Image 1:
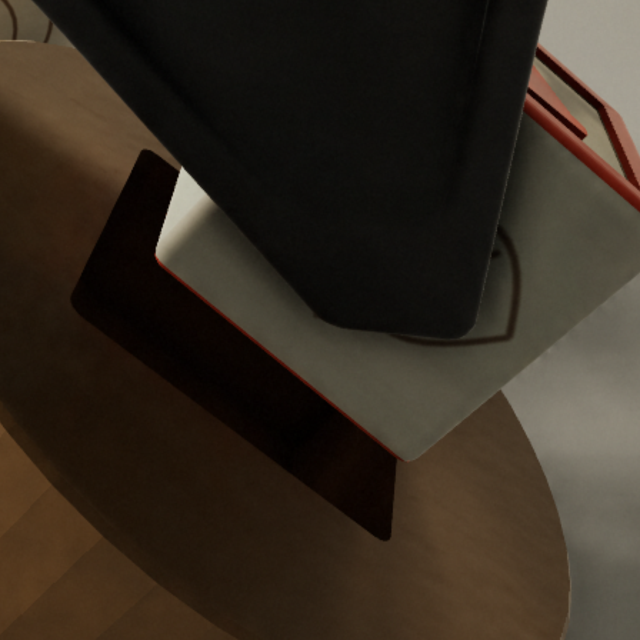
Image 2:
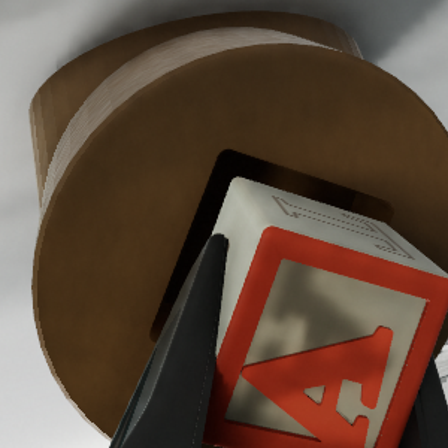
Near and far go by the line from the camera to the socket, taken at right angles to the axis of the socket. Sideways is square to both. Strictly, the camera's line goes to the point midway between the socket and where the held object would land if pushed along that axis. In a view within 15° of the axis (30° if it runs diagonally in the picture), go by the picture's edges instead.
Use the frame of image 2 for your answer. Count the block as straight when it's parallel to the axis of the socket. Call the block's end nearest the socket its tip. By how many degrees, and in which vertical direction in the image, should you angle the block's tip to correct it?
3.9° up
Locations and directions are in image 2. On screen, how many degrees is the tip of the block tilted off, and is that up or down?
3.9°, down
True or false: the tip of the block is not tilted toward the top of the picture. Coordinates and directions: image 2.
True
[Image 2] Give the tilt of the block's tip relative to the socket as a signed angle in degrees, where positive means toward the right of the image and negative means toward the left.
+2.9°
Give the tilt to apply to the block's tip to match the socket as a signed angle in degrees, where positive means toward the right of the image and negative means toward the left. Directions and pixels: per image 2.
-2.9°
